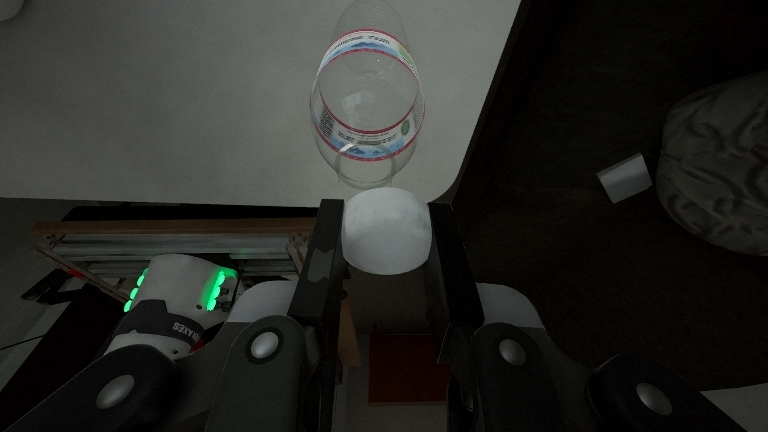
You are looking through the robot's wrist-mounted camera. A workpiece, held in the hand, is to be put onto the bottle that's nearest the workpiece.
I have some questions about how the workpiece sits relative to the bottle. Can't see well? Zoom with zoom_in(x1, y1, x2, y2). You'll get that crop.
zoom_in(270, 30, 490, 250)
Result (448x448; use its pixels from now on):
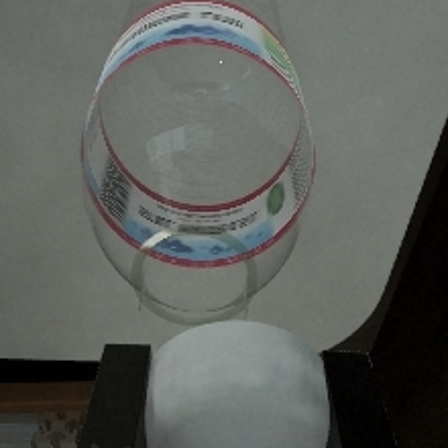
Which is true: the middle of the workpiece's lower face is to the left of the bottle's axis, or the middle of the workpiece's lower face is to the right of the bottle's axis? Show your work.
Leading end at [236, 388], bottle at [193, 312]
Gap along the axis ≈ 29.9 mm
Pushed straight on, it lands at [232, 269]
Its miss has a component of 38.9 px right
Scale that way ≈ 5.0 px/mm
Offset = 38.9 / 5.0 = 7.8 mm
Answer: Right
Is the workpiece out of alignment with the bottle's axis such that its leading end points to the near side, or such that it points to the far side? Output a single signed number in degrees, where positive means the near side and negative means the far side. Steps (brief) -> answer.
If it were straight, the workpiece would be seen about 50° from end-on
It's seen about 47° from end-on
Its tail end leans 50 - 47 = 3° to the near side, so its leading end points to the far side
Answer: -3
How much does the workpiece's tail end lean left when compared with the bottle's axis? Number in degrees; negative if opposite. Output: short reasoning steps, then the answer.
Leading end at [236, 388]
10 mm back along its center line: [236, 440]
If it were straight, that would be at [238, 442]
The difference has a component of 2.1 px left
At about 6.99 px/mm, that's 2.1 / 6.99 = 0.3 mm
Its tail end leans asin(0.3 / 10) = 2° that way, so its leading end points right
Answer: 2
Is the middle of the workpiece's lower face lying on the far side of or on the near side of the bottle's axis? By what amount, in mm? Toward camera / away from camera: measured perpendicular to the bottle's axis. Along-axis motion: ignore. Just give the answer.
11.4 mm to the near side
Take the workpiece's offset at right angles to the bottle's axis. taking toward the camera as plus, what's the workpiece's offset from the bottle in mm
+11.4 mm
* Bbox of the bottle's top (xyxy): [139, 269, 247, 350]
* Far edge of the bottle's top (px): [194, 350]
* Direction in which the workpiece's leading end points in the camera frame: [0.01, -0.72, 0.69]
